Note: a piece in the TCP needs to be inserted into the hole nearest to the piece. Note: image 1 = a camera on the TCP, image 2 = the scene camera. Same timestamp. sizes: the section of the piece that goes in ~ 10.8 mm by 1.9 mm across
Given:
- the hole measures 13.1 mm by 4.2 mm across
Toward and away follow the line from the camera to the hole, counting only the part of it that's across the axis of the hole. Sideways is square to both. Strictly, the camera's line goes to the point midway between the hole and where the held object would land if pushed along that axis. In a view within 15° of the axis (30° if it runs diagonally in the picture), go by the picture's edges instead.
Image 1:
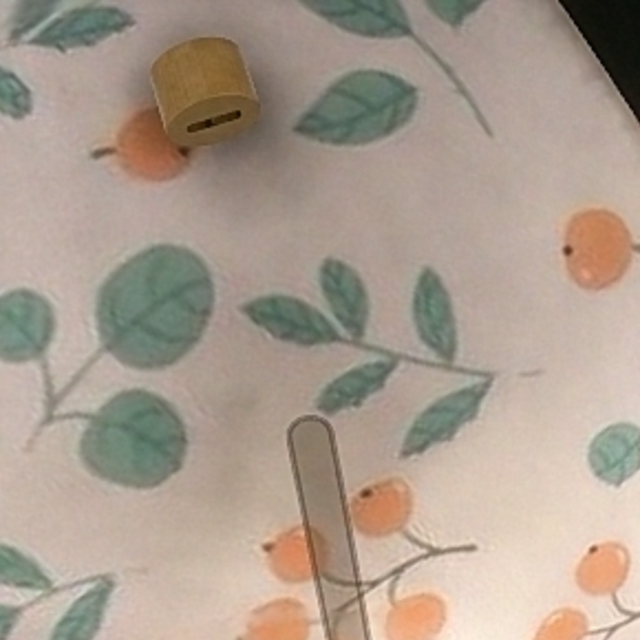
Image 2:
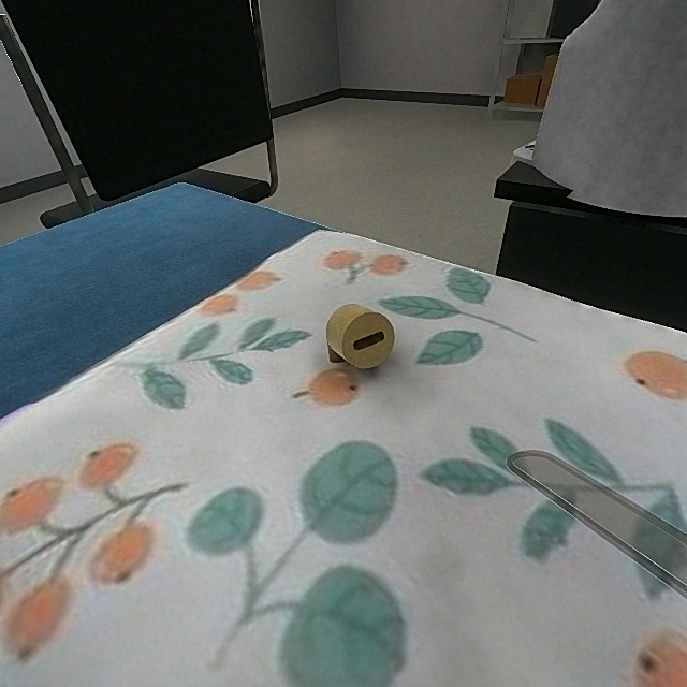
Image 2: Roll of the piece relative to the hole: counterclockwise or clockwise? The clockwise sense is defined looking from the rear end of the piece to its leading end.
clockwise
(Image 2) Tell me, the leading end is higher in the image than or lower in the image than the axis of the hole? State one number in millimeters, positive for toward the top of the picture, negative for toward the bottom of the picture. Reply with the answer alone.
-3.9
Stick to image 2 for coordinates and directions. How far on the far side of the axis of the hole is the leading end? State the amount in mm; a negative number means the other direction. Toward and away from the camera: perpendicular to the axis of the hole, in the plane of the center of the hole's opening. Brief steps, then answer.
Image 2: leading end at [517, 453], hole at [369, 341]
Image 1: leading end at [306, 415], hole at [213, 121]
Let g be the gap along the axis, d the offset away from image 2's camera, and s the offset downward in image 2
s ≈ 3.9 mm
In image 2 it looks 41.1 mm out along the axis: 0.51 g + 0.86 d - 0.02 s = 41.1
In image 1 it looks 65.9 mm out along the axis: 0.87 g + 0.38 d + 0.32 s = 65.9
Solving: g = 72.1 mm, d = 5.1 mm
Final answer: 5.1
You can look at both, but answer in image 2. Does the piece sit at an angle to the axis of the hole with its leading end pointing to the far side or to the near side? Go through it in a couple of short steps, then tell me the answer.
If it were straight, the piece would be seen about 55° from end-on
It's seen about 46° from end-on
Its rear end leans 55 - 46 = 9° to the near side, so its leading end points to the far side
Final answer: far side
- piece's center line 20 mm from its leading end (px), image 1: [323, 503]
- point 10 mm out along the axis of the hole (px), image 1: [224, 156]
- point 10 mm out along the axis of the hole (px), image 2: [381, 348]
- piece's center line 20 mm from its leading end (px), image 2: [595, 506]
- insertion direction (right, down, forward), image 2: [-0.37, -0.27, 0.89]
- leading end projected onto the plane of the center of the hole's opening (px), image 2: [373, 356]
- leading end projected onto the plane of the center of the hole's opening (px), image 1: [219, 133]
